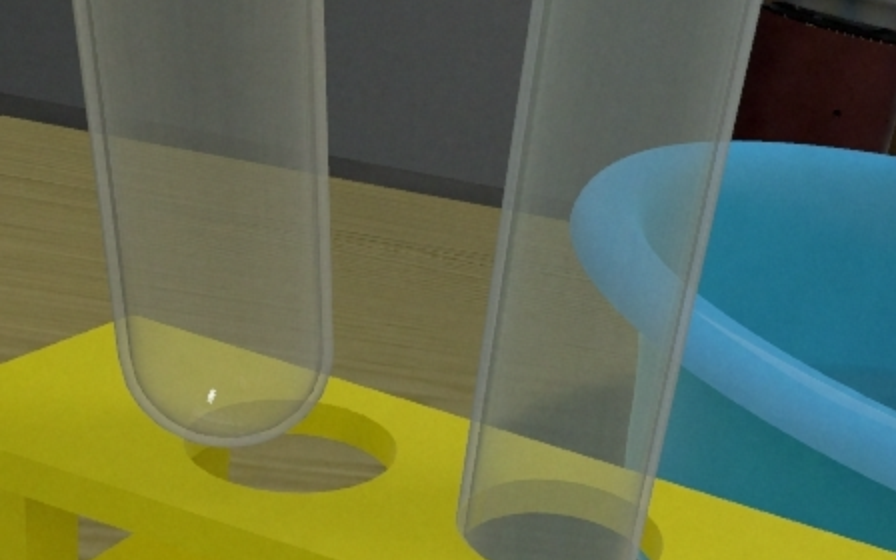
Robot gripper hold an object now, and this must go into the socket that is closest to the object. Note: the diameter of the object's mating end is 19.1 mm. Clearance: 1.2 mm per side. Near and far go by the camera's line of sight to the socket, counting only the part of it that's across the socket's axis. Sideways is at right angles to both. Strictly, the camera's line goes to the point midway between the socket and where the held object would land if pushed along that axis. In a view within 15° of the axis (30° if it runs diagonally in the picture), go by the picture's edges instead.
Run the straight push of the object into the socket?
Not yet. Tilt the object's top 6.0° right and 3.3° to the far side, pivoting on its bottom. Shift the object 0.006 m right and 0.003 m to the far side. Then guide it straight in.
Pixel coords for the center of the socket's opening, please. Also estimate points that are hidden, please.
[293, 443]
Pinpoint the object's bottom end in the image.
[236, 434]
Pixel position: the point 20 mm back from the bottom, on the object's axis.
[222, 256]
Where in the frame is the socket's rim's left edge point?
[182, 437]
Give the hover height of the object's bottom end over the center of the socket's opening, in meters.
0.002
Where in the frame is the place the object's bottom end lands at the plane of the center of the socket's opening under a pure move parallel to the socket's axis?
[234, 454]
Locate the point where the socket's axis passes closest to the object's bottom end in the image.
[295, 423]
